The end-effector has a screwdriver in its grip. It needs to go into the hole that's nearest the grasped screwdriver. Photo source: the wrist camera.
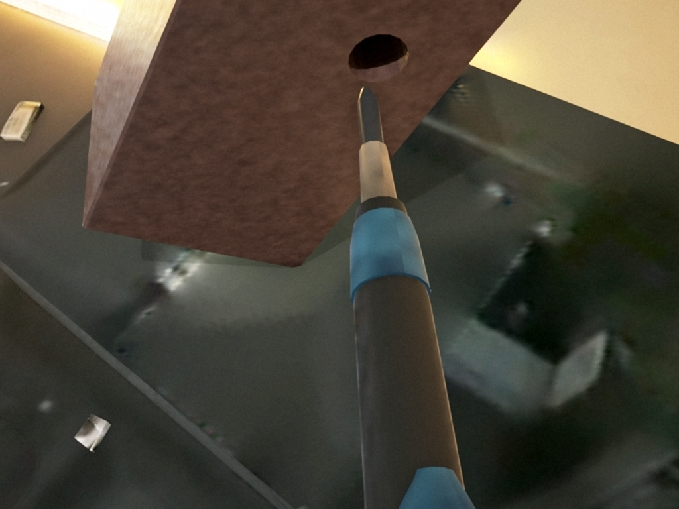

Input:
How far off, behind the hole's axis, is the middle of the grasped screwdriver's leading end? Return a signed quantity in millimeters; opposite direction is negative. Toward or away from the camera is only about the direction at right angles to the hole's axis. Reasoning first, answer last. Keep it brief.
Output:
Leading end at (365, 89), hole at (378, 59)
Gap along the axis ≈ 9.2 mm
Pushed straight in, it lands at (358, 56)
Its miss has a component of 7.6 px toward the viewer
Scale that way ≈ 4.04 px/mm
Offset = 7.6 / 4.04 = 1.9 mm
Final answer: -1.9

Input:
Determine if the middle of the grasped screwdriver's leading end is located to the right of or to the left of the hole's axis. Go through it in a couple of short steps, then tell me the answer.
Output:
Leading end at (365, 89), hole at (378, 59)
Gap along the axis ≈ 9.2 mm
Pushed straight in, it lands at (358, 56)
Its miss has a component of 18.6 px to the left
Scale that way ≈ 5.28 px/mm
Offset = 18.6 / 5.28 = 3.5 mm
Final answer: left

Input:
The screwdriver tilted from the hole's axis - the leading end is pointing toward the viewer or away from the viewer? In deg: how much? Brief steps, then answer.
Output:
Leading end at (365, 89)
50 mm back along its center line: (393, 320)
If it were straight, that would be at (417, 330)
The difference has a component of 13.9 px toward the viewer
At about 3.27 px/mm, that's 13.9 / 3.27 = 4.3 mm
Its back end leans asin(4.3 / 50) = 5° that way, so its leading end points away from the viewer
Final answer: 5° away
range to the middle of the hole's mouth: 14.5 cm
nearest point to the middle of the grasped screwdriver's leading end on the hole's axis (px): (386, 92)
